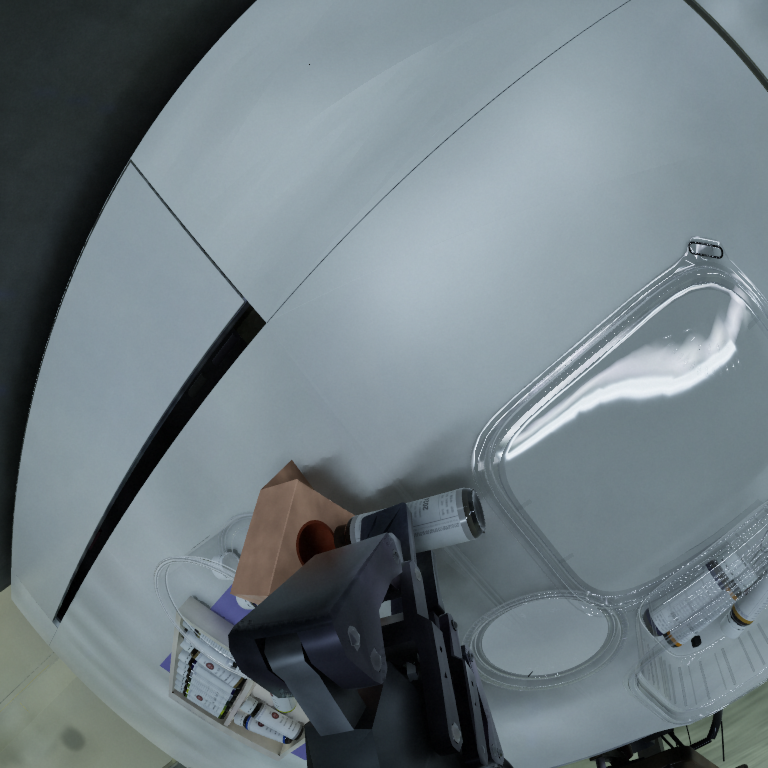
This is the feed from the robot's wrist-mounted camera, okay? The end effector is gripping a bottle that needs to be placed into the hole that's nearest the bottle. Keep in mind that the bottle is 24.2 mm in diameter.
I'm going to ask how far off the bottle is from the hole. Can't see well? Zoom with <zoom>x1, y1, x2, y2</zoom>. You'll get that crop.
<zoom>230, 390, 510, 670</zoom>
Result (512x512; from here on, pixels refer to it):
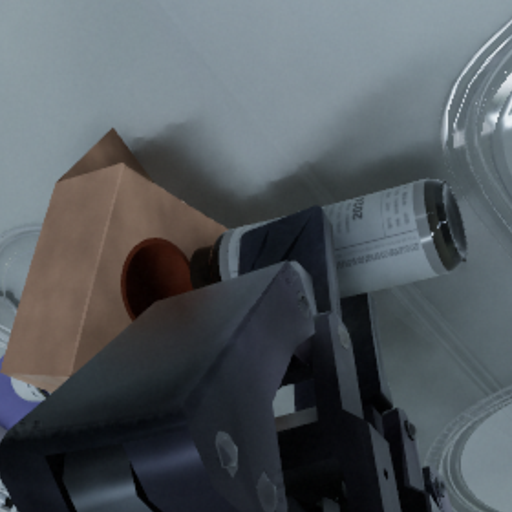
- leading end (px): [207, 278]
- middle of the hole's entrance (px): [161, 288]
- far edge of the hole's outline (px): [193, 284]
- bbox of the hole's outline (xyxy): [125, 243, 194, 334]
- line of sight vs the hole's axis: 43°
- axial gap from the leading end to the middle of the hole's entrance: 5.0 mm
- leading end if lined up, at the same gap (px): [174, 287]
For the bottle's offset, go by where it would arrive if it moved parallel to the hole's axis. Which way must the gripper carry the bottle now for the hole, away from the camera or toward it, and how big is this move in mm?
Toward the camera, 13.4 mm.
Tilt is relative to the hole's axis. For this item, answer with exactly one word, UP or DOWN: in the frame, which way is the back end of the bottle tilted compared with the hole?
UP
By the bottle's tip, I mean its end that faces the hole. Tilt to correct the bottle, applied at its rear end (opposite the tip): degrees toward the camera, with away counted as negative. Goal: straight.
13°
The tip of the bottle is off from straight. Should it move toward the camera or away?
away
